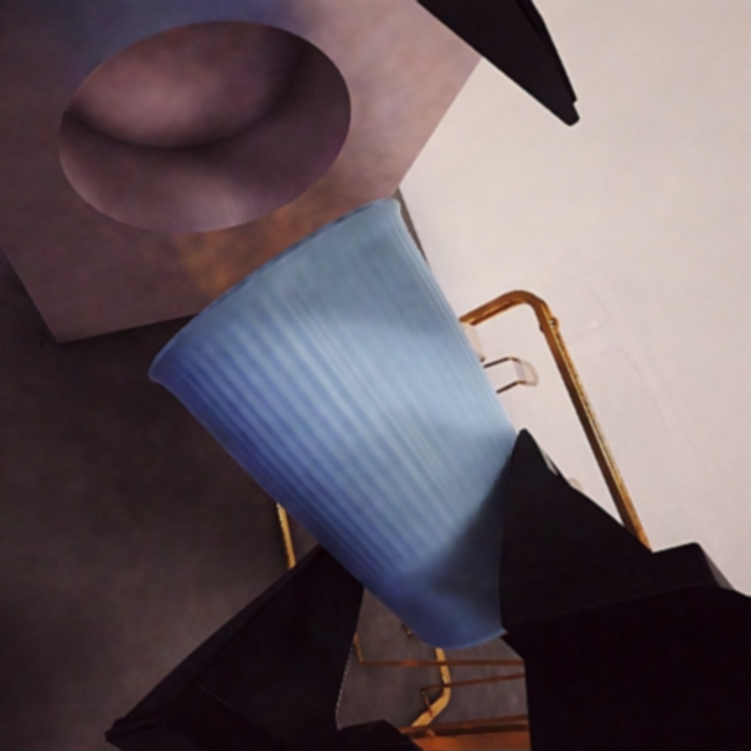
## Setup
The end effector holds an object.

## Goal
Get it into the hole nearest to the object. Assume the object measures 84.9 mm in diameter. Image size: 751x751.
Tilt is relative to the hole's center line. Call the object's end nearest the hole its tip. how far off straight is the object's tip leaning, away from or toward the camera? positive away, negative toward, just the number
-13°

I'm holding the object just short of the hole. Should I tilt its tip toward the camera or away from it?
Away from the camera.

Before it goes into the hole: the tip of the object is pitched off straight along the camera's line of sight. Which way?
Toward the lens

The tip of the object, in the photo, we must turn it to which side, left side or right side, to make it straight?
right

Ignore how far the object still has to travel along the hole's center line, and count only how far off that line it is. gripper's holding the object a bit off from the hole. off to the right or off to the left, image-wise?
to the right

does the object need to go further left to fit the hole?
yes

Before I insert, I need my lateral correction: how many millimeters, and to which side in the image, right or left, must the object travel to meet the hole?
1 mm, left
